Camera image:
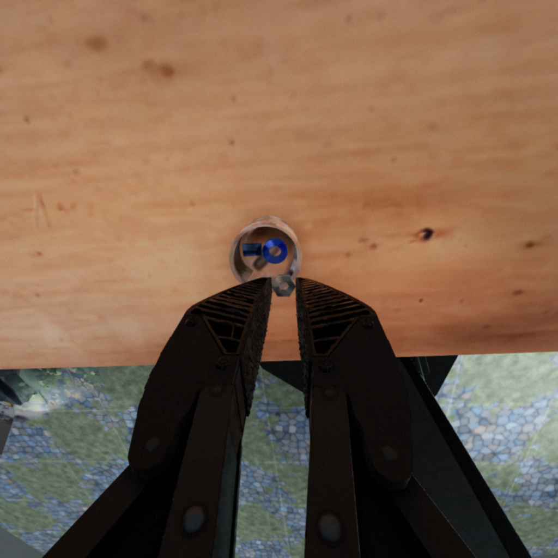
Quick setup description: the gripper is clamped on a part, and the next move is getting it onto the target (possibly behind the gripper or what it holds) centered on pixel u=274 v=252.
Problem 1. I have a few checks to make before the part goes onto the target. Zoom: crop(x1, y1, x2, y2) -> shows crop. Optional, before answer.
crop(230, 230, 330, 330)
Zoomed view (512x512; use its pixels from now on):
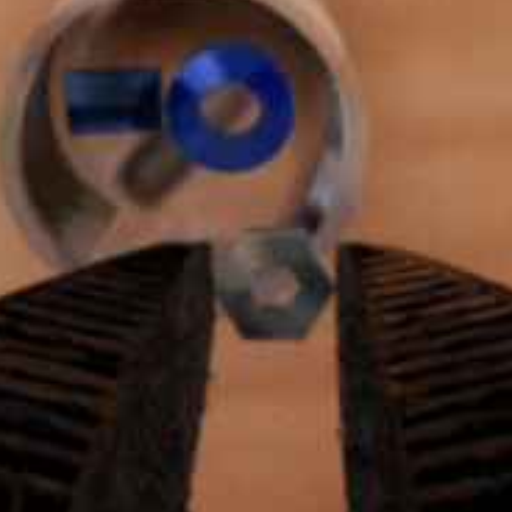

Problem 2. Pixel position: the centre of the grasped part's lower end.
(275, 278)

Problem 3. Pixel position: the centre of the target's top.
(228, 113)

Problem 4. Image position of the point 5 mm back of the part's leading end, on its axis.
(273, 289)

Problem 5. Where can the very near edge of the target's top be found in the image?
(238, 50)

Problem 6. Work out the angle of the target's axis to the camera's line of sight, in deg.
18°

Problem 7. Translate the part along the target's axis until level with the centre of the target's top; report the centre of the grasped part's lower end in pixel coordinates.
(283, 196)

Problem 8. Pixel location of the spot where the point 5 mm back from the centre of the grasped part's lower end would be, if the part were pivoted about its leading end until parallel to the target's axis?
(273, 298)

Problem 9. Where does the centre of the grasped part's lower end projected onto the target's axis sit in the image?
(211, 184)

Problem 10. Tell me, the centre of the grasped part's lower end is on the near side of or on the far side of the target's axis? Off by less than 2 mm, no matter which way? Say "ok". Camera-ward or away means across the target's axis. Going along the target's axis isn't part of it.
far side

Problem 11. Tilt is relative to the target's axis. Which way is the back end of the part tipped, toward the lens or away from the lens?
Toward the lens

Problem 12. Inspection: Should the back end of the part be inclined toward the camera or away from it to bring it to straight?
The back end should be inclined 12° away from the camera.

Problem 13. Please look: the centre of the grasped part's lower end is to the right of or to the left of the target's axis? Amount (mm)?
right, 8.4 mm
